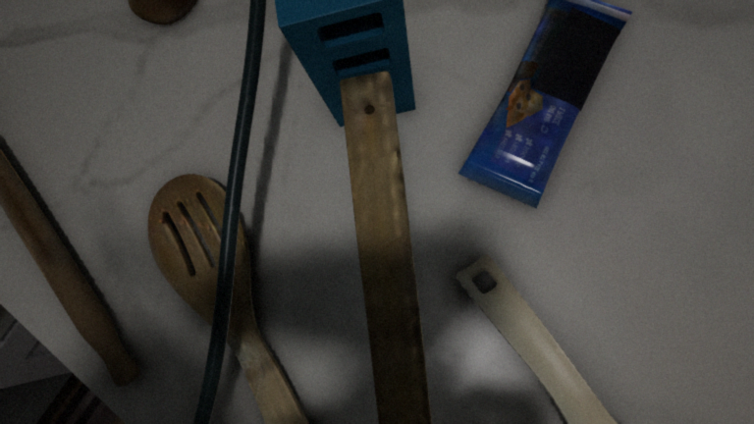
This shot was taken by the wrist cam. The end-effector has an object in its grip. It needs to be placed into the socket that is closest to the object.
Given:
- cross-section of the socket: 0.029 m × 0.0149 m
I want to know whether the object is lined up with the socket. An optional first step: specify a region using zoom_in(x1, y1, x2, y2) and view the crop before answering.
zoom_in(250, 0, 530, 280)
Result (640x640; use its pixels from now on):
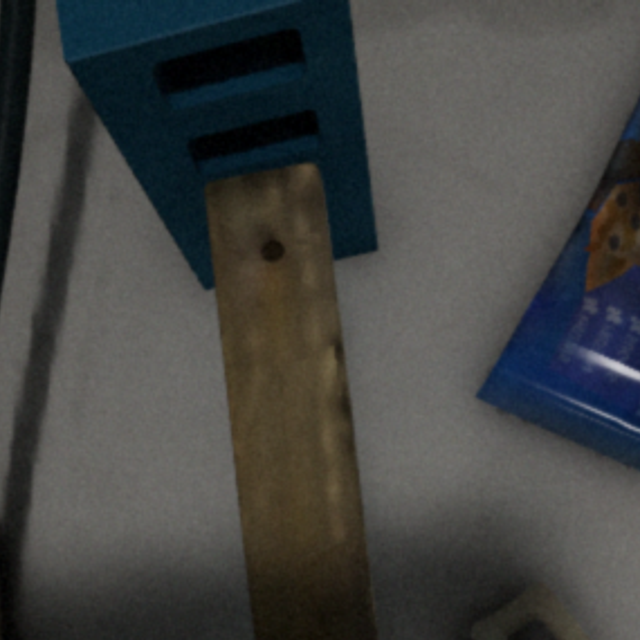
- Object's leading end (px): [263, 180]
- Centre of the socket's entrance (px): [255, 143]
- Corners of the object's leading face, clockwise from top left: [202, 179], [315, 157], [322, 181], [214, 203]
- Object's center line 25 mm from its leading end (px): [275, 289]
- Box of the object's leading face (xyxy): [202, 157, 322, 203]
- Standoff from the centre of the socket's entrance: 12.8 mm
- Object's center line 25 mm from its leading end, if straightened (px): [283, 289]
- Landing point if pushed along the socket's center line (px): [253, 127]
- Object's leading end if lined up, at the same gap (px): [264, 196]
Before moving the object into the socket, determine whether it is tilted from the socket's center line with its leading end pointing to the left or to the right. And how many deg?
4° right
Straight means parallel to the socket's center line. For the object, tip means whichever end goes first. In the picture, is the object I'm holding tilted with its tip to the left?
No
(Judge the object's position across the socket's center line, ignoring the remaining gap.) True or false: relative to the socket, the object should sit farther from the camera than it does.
True
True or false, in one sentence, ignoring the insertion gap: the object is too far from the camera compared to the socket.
False, it is not too far from the camera.
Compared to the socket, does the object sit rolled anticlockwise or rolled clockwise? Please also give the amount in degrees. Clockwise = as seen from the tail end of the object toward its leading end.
1° anticlockwise
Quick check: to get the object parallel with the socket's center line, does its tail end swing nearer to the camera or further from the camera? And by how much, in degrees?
1° further
